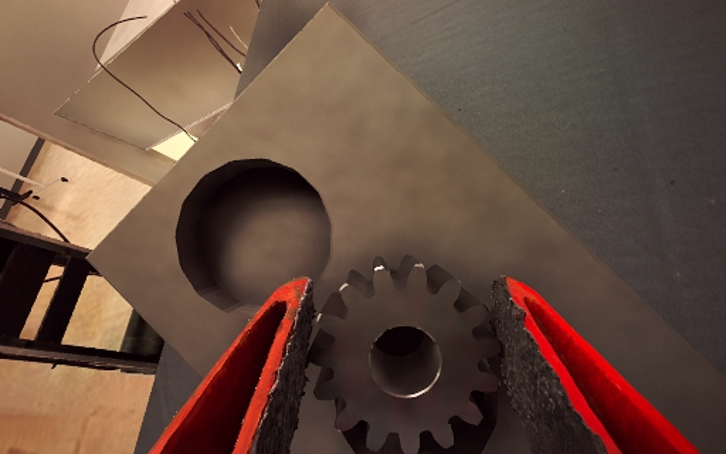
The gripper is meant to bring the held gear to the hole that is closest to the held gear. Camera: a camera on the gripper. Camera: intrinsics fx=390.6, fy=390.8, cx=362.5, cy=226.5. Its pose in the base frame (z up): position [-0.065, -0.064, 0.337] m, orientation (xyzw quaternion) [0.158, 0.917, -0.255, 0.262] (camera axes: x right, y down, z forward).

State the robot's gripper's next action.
Move the held gear 2 mm to the right and 22 mm away from the viewer. Then slide it straight in.
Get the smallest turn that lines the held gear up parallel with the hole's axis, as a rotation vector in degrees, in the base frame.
[2, 1, 0]
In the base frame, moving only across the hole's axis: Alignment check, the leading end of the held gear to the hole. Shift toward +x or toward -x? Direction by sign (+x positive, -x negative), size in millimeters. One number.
+5
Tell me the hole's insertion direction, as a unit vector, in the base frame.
[0.36, -0.54, -0.77]
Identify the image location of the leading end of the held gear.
(397, 329)
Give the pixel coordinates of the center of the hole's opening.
(415, 400)
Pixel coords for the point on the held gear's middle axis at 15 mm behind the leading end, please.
(401, 346)
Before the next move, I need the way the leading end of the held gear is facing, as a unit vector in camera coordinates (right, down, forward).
[0.02, -0.01, 1.00]
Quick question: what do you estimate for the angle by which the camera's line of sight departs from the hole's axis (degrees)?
24
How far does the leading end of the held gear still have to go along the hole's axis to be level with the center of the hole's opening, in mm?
3 mm
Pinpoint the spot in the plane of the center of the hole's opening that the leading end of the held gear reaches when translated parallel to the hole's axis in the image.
(397, 326)
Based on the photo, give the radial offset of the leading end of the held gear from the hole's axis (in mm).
22
